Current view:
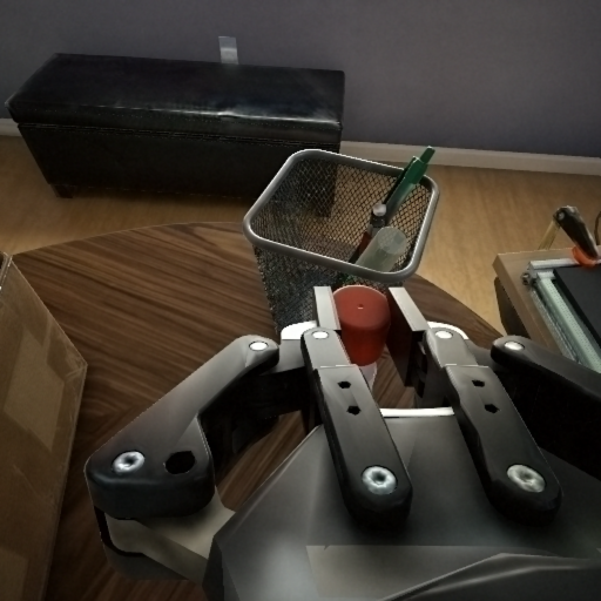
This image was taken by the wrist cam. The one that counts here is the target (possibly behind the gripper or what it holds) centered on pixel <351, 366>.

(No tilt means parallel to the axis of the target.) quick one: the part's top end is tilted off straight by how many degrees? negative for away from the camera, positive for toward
-5°

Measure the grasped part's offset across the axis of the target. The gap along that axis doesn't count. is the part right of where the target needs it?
no

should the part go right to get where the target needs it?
yes
